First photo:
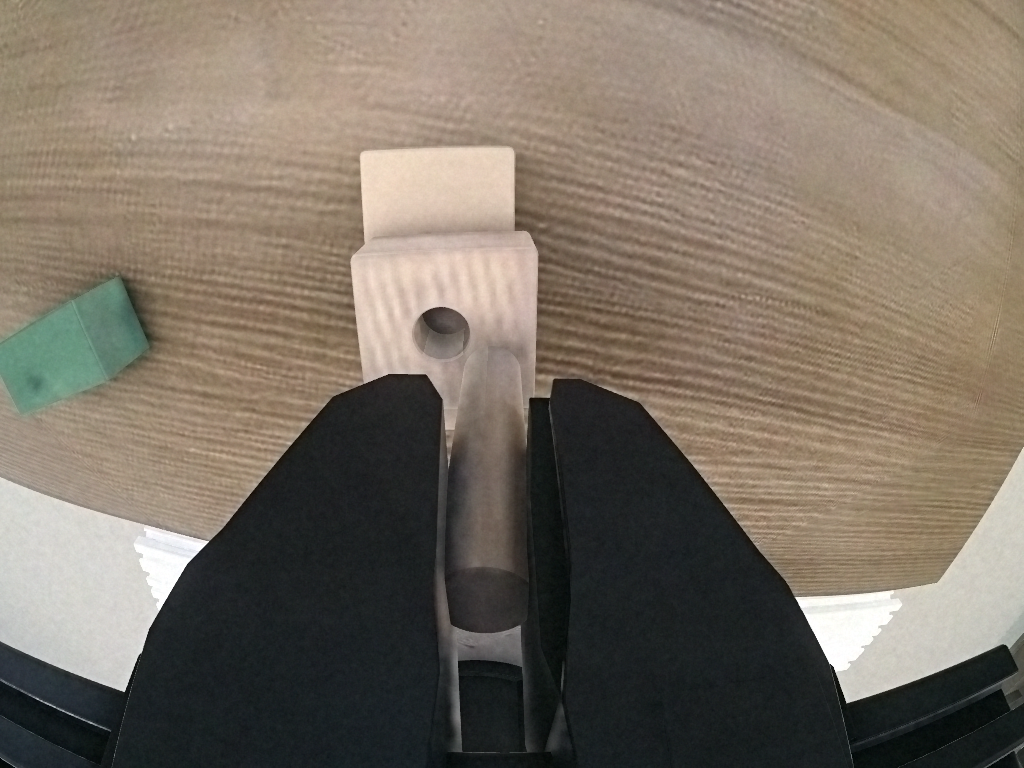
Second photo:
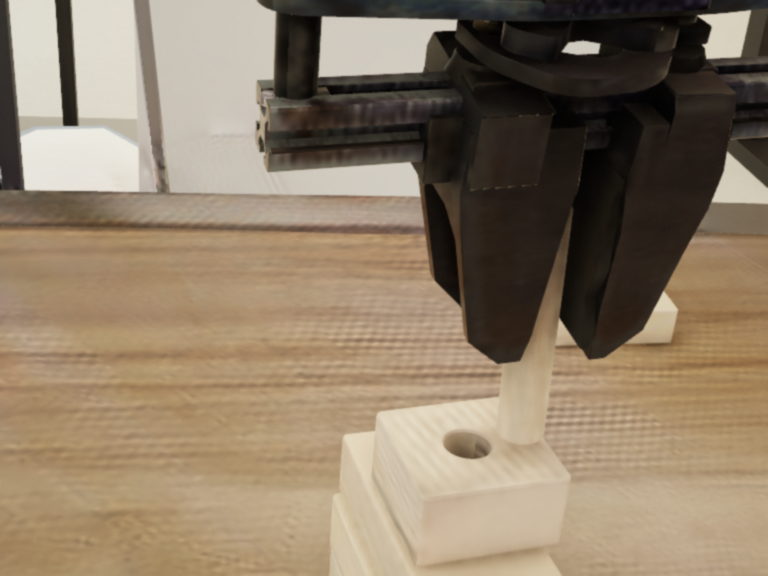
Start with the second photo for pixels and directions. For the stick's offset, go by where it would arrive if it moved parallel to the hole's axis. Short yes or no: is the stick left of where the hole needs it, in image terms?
No
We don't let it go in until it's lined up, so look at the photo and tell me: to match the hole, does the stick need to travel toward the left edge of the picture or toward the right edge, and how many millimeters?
Toward the left edge, 10 mm
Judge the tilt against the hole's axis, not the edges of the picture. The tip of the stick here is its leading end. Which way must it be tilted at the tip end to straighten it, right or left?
left
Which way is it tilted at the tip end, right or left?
right
